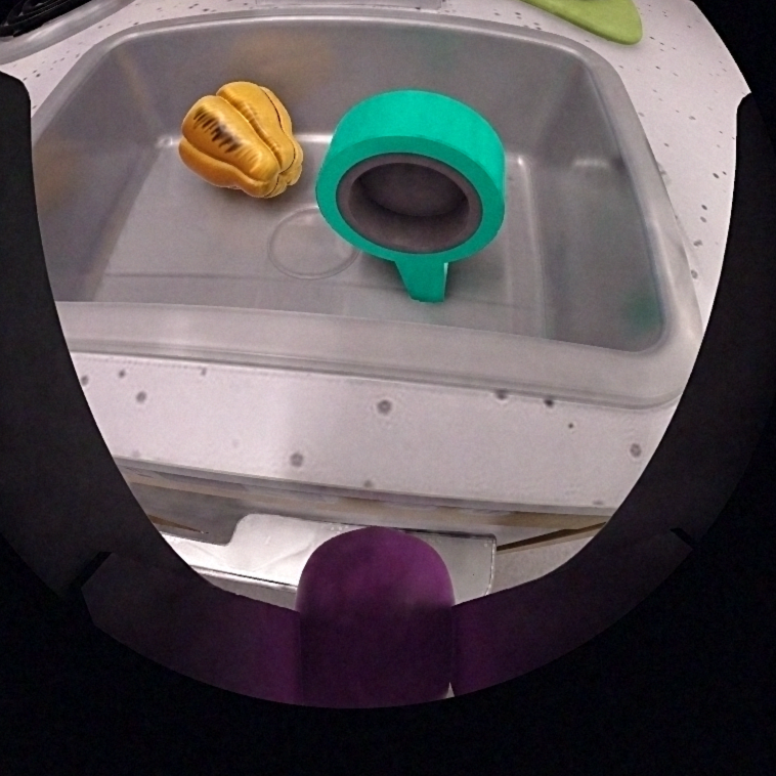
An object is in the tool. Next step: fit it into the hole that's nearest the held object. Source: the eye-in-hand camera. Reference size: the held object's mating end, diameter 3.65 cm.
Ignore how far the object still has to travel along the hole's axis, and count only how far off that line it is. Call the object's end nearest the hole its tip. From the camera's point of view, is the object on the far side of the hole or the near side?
The far side
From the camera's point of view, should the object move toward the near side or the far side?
Toward the near side.
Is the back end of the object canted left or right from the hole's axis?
Right
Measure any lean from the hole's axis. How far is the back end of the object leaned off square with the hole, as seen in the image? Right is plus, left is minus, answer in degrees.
9.0°
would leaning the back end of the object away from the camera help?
yes
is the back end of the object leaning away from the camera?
no
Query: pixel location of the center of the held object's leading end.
(376, 525)
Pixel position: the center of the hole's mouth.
(408, 208)
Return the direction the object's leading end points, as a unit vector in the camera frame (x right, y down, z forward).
[0.01, -0.93, 0.37]
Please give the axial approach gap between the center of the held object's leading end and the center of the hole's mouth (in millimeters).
97.4
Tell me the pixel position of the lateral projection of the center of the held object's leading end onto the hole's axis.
(349, 520)
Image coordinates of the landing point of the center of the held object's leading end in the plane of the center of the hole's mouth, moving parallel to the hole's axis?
(428, 215)
